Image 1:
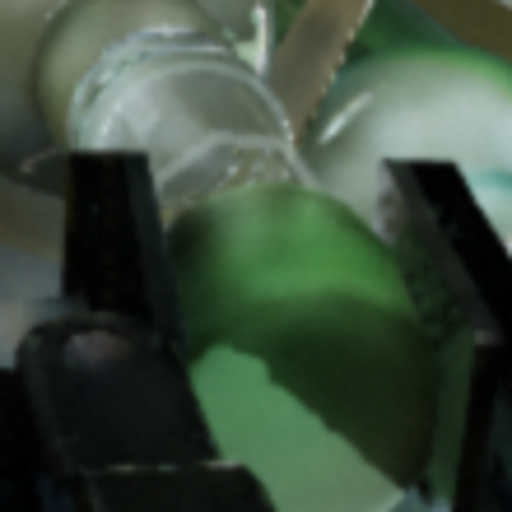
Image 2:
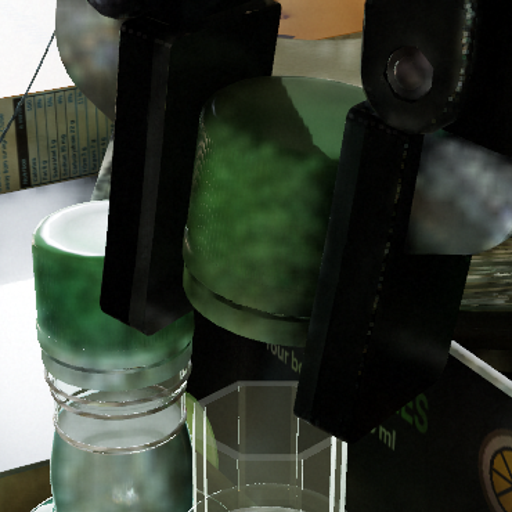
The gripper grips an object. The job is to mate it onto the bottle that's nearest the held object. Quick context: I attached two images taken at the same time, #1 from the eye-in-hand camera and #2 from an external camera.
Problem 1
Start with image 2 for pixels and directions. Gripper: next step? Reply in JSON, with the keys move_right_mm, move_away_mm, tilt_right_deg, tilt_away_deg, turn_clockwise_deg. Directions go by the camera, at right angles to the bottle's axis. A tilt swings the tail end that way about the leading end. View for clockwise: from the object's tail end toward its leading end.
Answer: {"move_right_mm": -1.8, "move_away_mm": 0.6, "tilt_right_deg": -7, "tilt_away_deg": 3, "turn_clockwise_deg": 0}
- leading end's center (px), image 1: (263, 304)
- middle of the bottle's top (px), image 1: (232, 222)
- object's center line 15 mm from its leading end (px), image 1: (288, 382)
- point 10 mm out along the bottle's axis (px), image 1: (259, 262)
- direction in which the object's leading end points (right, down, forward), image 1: [0.05, -0.37, 0.93]
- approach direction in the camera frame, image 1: [-0.08, -0.35, 0.93]
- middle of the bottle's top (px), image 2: (269, 418)
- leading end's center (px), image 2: (285, 292)
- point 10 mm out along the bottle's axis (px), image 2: (269, 349)
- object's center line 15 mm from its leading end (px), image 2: (303, 178)
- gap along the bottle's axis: 18 mm
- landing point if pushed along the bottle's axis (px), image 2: (283, 421)
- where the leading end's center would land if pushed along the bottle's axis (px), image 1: (214, 229)
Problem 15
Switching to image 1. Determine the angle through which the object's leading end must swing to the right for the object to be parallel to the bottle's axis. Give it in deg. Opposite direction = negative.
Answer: -8
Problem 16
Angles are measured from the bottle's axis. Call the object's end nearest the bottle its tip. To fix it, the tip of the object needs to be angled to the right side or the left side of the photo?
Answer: It needs to be angled to the left side.
